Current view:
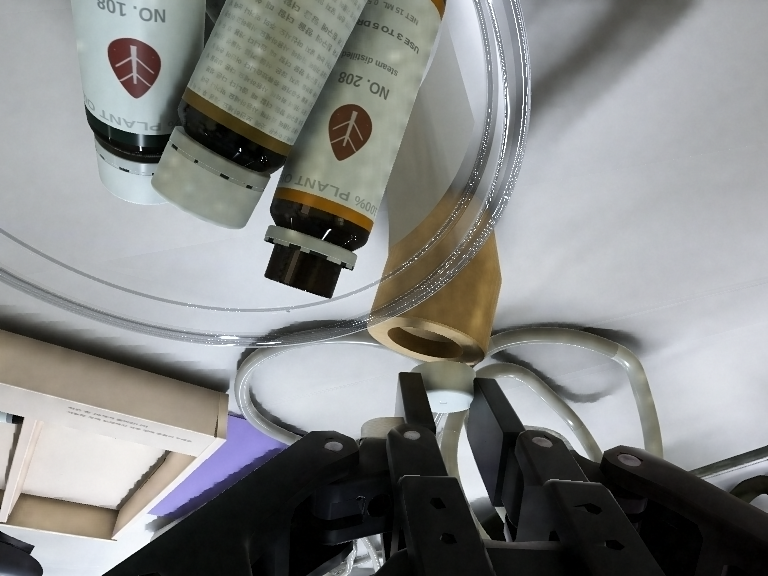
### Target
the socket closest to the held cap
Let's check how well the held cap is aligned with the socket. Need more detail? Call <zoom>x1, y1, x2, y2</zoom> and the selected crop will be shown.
<zoom>310, 220, 540, 450</zoom>
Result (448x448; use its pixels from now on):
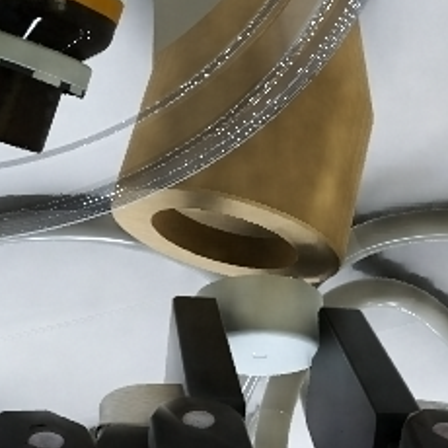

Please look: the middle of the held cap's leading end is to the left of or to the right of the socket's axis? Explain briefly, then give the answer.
Leading end at (258, 299), socket at (223, 240)
Gap along the axis ≈ 7.5 mm
Pushed straight in, it lands at (268, 258)
Its miss has a component of 47.9 px to the right
Scale that way ≈ 5.8 px/mm
Offset = 47.9 / 5.8 = 8.3 mm
Answer: right

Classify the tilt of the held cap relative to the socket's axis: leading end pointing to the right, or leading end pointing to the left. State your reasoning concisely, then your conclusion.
Leading end at (258, 299)
10 mm back along its center line: (259, 355)
If it were straight, that would be at (244, 355)
The difference has a component of 14.5 px to the right
At about 6.04 px/mm, that's 14.5 / 6.04 = 2.4 mm
Its rear end leans asin(2.4 / 10) = 14° that way, so its leading end points to the left
Answer: left

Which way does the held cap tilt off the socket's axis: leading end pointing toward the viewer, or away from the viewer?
away

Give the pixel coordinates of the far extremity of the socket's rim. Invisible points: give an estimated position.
(219, 262)

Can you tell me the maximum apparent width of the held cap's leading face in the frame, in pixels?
128 px

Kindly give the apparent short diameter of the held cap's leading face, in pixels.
49 px

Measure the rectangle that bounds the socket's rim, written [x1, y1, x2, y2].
[150, 208, 297, 269]

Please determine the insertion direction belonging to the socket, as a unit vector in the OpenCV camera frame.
[0.27, -0.88, 0.39]

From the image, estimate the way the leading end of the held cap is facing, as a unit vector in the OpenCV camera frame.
[0.03, -0.85, 0.52]

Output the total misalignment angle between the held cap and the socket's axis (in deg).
16°

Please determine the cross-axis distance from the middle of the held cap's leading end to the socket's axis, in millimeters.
9.1 mm
